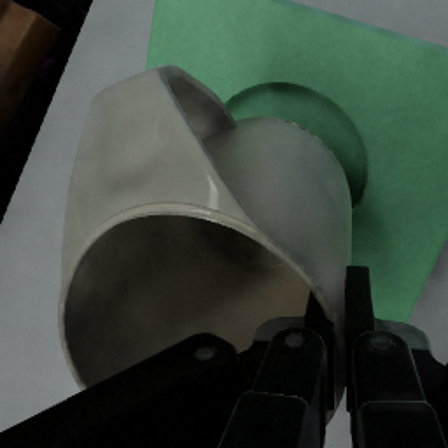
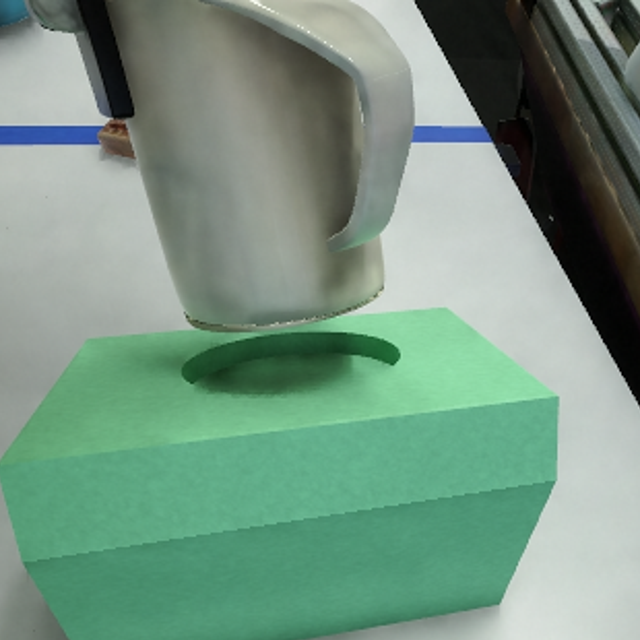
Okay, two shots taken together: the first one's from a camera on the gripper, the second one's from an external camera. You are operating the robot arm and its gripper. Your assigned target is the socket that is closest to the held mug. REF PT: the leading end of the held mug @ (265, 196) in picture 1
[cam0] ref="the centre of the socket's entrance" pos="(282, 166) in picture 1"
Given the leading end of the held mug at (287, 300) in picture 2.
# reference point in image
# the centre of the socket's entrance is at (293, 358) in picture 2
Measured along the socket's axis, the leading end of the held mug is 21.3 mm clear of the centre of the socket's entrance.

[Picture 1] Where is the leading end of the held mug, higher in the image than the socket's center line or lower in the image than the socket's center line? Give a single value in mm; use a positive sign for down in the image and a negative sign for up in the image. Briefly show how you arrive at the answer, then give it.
Leading end at (265, 196), socket at (282, 166)
Gap along the axis ≈ 21.3 mm
Pushed straight in, it lands at (277, 179)
Its miss has a component of 13.8 px down in the image
Scale that way ≈ 1.88 px/mm
Offset = 13.8 / 1.88 = 7.3 mm
Answer: 7.3
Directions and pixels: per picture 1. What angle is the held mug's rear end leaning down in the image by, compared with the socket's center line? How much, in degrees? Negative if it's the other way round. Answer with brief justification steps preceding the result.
Leading end at (265, 196)
50 mm back along its center line: (239, 250)
If it were straight, that would be at (225, 250)
The difference has a component of 1.5 px up in the image
At about 2.42 px/mm, that's 1.5 / 2.42 = 0.6 mm
Its rear end leans asin(0.6 / 50) = 1° that way, so its leading end points down in the image
Answer: -1
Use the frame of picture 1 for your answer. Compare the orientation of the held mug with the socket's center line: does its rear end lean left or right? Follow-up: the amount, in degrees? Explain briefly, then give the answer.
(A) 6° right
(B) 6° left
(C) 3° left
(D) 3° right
Leading end at (265, 196)
50 mm back along its center line: (239, 250)
If it were straight, that would be at (225, 250)
The difference has a component of 13.7 px right
At about 2.62 px/mm, that's 13.7 / 2.62 = 5.2 mm
Its rear end leans asin(5.2 / 50) = 6° that way, so its leading end points left
Answer: A
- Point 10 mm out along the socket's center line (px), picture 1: (277, 173)
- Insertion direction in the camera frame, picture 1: [0.26, -0.33, 0.91]
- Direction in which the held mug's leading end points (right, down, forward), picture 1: [0.15, -0.33, 0.93]
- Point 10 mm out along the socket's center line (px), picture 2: (290, 333)
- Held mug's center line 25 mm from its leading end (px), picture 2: (274, 235)
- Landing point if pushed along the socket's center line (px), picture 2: (293, 353)
